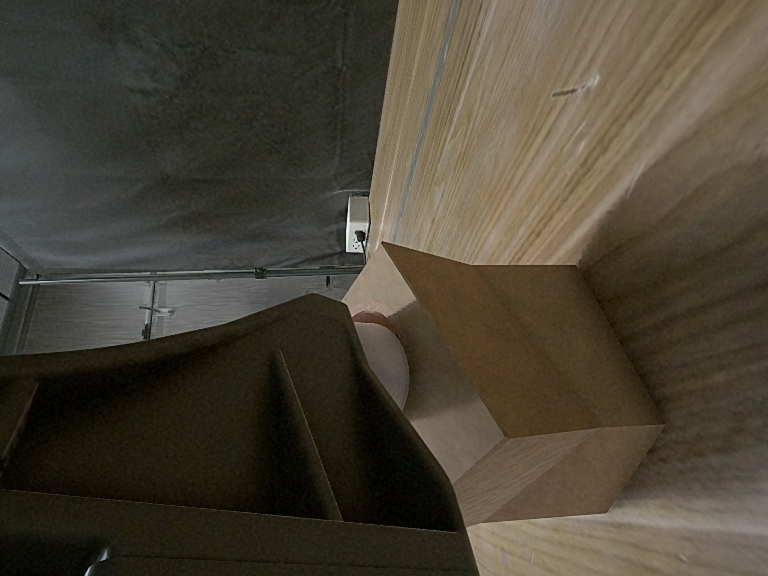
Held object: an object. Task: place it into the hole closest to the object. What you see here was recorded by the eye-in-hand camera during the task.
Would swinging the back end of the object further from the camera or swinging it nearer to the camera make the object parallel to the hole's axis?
Further
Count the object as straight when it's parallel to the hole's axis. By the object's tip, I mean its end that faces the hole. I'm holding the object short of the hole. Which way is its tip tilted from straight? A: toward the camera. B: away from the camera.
B
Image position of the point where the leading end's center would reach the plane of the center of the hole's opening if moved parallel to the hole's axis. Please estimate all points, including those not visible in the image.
(377, 376)
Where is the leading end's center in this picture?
(372, 375)
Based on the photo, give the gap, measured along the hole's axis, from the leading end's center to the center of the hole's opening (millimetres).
1.9
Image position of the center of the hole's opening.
(364, 365)
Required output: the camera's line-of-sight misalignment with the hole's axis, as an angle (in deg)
51
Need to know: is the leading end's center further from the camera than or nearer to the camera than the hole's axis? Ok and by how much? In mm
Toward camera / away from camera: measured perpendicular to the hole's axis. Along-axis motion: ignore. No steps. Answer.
6.7 mm nearer
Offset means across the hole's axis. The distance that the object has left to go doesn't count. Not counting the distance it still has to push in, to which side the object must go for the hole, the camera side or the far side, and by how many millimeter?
To the far side, 6.7 mm.
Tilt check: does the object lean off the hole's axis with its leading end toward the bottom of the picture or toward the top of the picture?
Up
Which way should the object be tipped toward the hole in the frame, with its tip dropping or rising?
dropping
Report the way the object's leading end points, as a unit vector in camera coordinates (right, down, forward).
[0.73, 0.09, 0.68]
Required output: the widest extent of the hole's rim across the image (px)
112
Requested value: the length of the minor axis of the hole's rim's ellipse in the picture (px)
70
